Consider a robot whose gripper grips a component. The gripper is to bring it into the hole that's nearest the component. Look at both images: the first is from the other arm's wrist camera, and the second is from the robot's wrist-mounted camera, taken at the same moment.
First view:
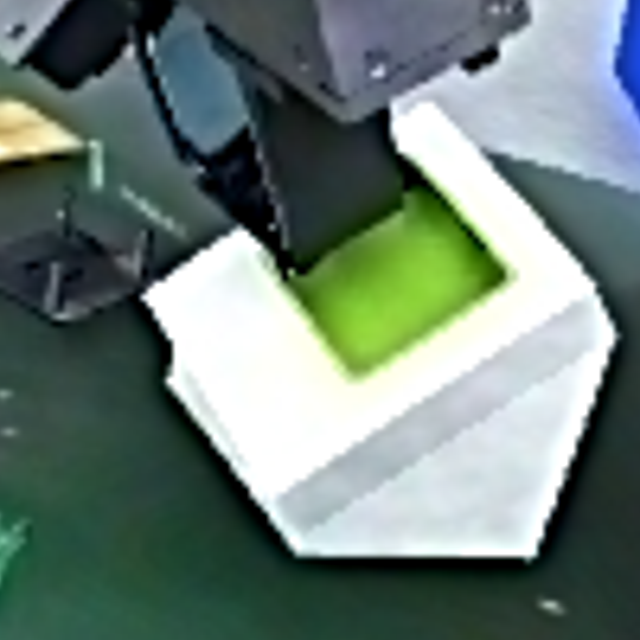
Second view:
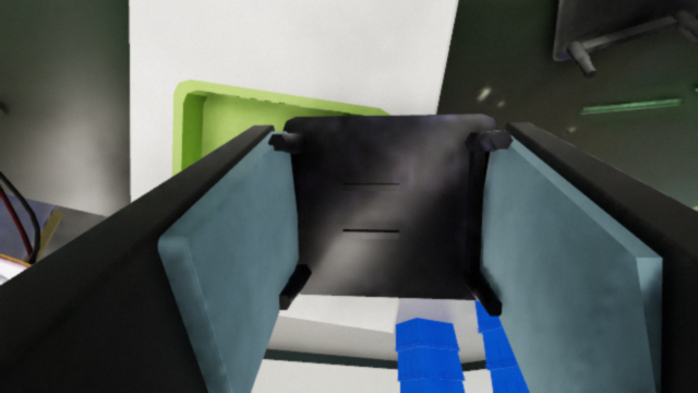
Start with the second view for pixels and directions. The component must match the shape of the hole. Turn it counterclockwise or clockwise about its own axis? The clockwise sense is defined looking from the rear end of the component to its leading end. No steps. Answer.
Clockwise
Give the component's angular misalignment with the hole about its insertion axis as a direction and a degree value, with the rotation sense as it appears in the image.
anticlockwise 9 deg
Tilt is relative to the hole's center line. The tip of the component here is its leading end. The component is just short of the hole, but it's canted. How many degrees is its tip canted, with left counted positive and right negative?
-3°
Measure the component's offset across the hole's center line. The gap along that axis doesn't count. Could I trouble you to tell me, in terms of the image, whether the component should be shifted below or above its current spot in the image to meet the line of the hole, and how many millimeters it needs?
Above, 1.2 mm
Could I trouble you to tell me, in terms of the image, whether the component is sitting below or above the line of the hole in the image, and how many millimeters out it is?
Below, 1.2 mm
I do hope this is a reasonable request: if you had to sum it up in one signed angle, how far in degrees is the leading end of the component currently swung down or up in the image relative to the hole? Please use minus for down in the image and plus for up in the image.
-5°
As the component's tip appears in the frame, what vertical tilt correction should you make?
Tip tilted up
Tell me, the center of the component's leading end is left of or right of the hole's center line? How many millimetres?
27.3 mm right
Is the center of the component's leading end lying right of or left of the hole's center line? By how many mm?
27.3 mm right
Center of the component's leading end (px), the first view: (303, 176)
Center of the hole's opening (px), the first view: (382, 263)
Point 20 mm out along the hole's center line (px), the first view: (349, 212)
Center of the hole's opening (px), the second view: (275, 191)
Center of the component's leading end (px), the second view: (385, 207)
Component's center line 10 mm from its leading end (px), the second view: (385, 216)
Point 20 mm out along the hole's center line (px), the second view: (249, 212)
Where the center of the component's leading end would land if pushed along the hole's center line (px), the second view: (382, 196)
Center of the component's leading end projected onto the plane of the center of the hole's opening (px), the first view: (321, 203)
